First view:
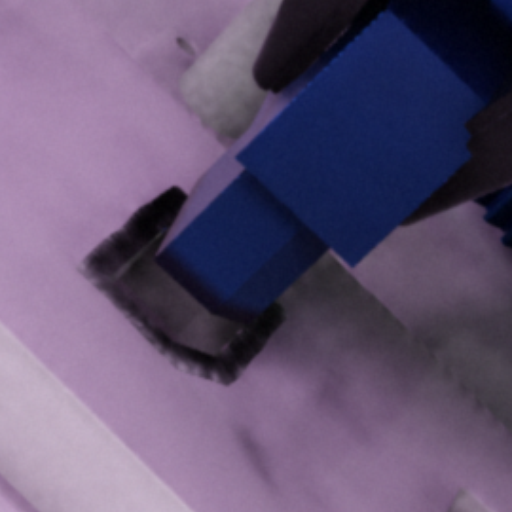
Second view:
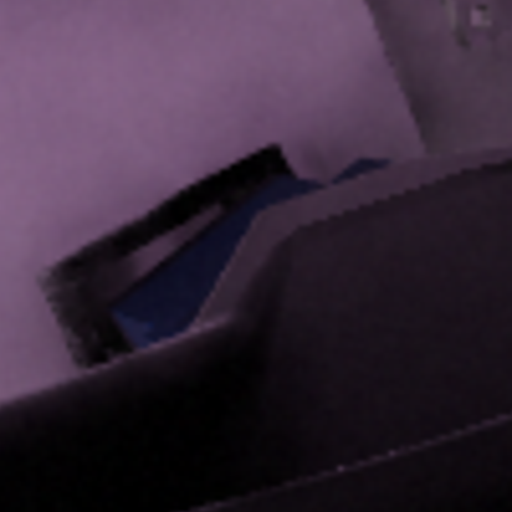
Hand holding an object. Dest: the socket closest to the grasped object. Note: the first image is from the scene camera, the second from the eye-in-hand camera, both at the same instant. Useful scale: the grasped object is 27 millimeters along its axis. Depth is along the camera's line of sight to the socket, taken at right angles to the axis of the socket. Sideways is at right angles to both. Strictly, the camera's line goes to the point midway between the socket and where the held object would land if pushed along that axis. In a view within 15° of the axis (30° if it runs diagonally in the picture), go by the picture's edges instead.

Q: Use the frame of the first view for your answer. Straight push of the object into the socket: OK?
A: Yes. It's lined up and straight, so push it straight in.
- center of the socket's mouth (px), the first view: (194, 287)
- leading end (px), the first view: (218, 257)
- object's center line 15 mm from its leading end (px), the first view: (351, 129)
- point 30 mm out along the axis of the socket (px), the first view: (456, 20)
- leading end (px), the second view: (218, 283)
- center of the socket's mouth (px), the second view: (197, 283)
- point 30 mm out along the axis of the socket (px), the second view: (412, 355)
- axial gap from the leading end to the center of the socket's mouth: 3.0 mm
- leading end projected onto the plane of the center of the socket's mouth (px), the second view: (201, 277)
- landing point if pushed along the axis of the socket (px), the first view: (194, 282)
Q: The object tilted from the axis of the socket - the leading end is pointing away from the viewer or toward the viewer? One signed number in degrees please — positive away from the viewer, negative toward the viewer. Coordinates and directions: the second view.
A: -2
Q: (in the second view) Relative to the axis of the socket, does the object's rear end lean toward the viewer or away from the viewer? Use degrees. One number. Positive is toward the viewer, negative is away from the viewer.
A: -2
